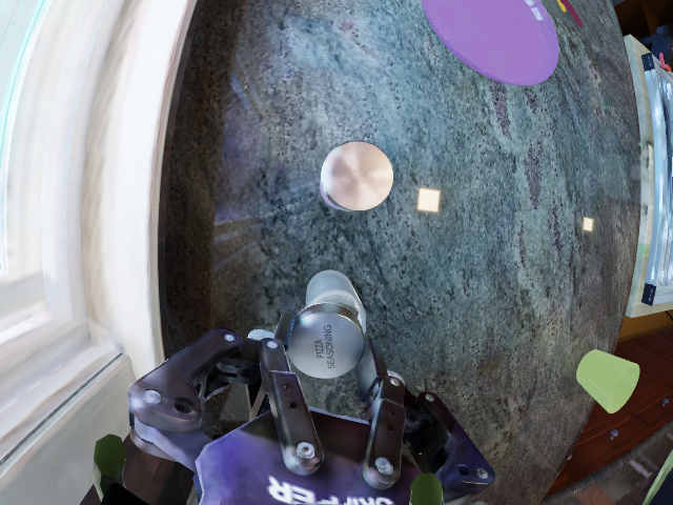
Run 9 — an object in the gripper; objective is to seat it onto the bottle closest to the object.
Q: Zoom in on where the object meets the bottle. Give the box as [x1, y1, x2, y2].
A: [260, 250, 430, 420]
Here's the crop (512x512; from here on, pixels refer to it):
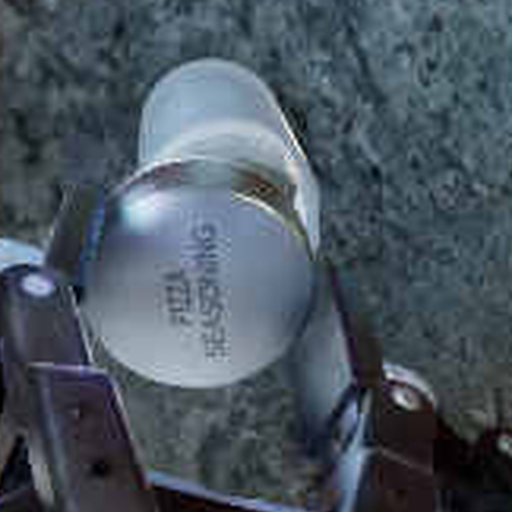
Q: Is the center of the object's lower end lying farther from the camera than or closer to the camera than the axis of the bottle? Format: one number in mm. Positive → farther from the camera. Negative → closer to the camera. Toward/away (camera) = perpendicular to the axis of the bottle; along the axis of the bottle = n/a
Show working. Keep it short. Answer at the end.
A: Leading end at (197, 259), bottle at (233, 235)
Gap along the axis ≈ 15.1 mm
Pushed straight on, it lands at (194, 231)
Its miss has a component of 10.3 px closer to the camera
Scale that way ≈ 4.26 px/mm
Offset = 10.3 / 4.26 = 2.4 mm
Final answer: -2.4
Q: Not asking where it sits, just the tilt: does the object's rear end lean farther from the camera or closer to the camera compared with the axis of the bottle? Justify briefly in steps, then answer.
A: If it were straight, the object would be seen about 24° from end-on
It's seen about 28° from end-on
Its rear end leans 28 - 24 = 4° farther from the camera, so its leading end points closer to the camera
Final answer: Farther
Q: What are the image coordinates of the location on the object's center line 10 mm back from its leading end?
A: (200, 284)
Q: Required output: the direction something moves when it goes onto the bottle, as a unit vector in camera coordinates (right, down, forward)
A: [-0.08, -0.15, 0.99]
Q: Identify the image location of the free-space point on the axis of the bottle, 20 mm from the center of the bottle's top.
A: (241, 274)
